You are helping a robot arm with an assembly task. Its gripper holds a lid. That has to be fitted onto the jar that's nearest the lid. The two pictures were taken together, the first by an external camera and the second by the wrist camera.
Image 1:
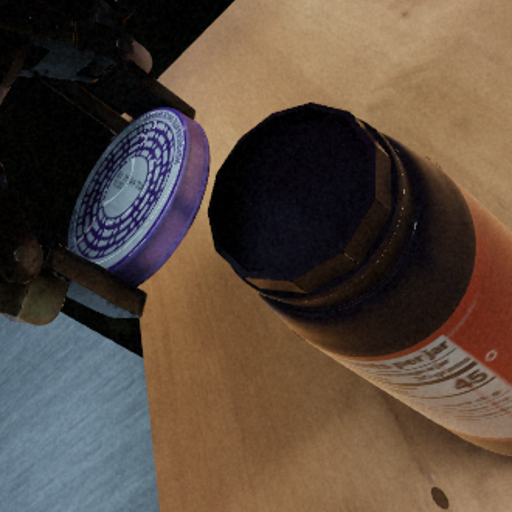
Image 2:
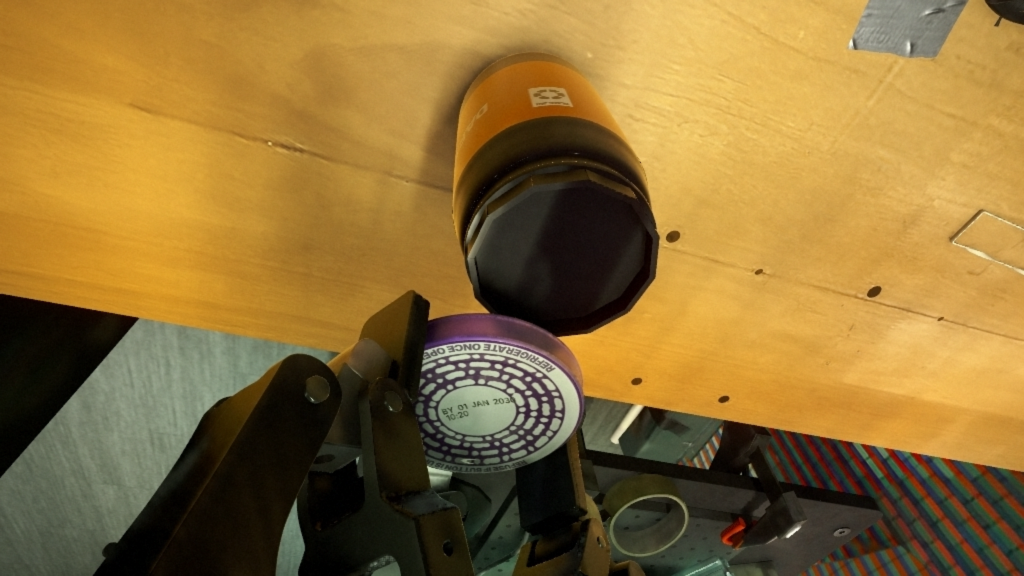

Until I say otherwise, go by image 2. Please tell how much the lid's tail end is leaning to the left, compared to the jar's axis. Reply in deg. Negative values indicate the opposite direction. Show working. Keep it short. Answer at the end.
Leading end at (477, 390)
10 mm back along its center line: (477, 416)
If it were straight, that would be at (477, 416)
The difference has a component of 0.6 px to the left
At about 3.3 px/mm, that's 0.6 / 3.3 = 0.2 mm
Its tail end leans asin(0.2 / 10) = 1° that way, so its leading end points to the right
Answer: 1
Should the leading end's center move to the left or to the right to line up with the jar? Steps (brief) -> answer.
Leading end at (477, 390), jar at (564, 268)
Gap along the axis ≈ 18.7 mm
Pushed straight on, it lands at (477, 349)
Its miss has a component of 94.0 px to the left
Scale that way ≈ 3.04 px/mm
Offset = 94.0 / 3.04 = 30.9 mm
Answer: Right
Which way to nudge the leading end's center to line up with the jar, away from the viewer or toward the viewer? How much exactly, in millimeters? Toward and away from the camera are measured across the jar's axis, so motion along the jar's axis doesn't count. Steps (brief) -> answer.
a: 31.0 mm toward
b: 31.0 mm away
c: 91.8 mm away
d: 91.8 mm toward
Image 2: leading end at (477, 390), jar at (564, 268)
Image 1: leading end at (142, 197), jar at (279, 182)
Let g be the gap along the axis, d the offset away from image 2's camera, and s the offset to the right in image 2
s ≈ -30.9 mm
In image 2 it looks 31.4 mm out along the axis: 0.6 g + 0.79 d + 0.14 s = 31.4
In image 1 it looks 32.1 mm out along the axis: 0.74 g - 0.08 d - 0.67 s = 32.1
Solving: g = 18.8 mm, d = 31.0 mm
Answer: a
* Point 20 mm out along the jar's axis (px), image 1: (235, 149)
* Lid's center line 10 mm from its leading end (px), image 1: (121, 183)
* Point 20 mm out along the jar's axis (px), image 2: (574, 310)
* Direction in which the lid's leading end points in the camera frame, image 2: [-0.04, -0.62, 0.78]
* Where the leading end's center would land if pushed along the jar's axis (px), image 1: (179, 221)
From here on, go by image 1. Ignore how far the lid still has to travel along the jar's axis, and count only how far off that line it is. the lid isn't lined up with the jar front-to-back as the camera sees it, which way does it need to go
forward, toward the camera
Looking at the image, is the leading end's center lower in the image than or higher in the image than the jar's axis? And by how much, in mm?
Lower, 30.2 mm
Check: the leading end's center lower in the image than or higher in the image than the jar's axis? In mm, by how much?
Lower, 30.2 mm
